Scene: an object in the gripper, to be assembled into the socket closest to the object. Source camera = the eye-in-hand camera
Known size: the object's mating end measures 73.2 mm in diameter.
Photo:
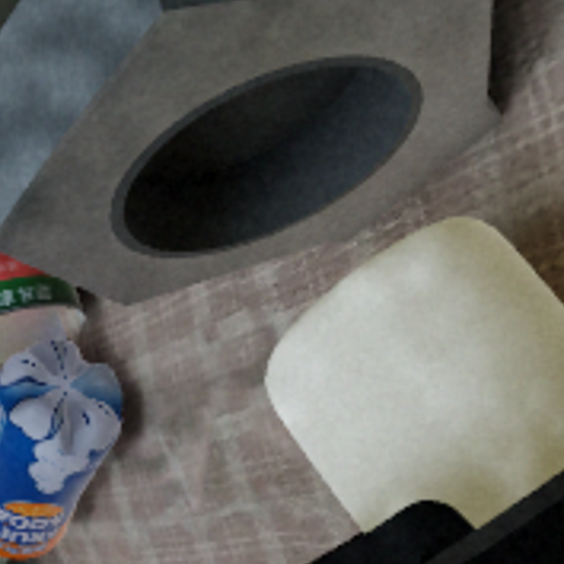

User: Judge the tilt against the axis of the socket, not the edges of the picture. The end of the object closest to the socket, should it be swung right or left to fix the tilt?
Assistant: It should be swung right.
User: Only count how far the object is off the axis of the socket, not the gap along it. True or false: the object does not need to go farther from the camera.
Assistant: True
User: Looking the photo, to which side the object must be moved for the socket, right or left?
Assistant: Left
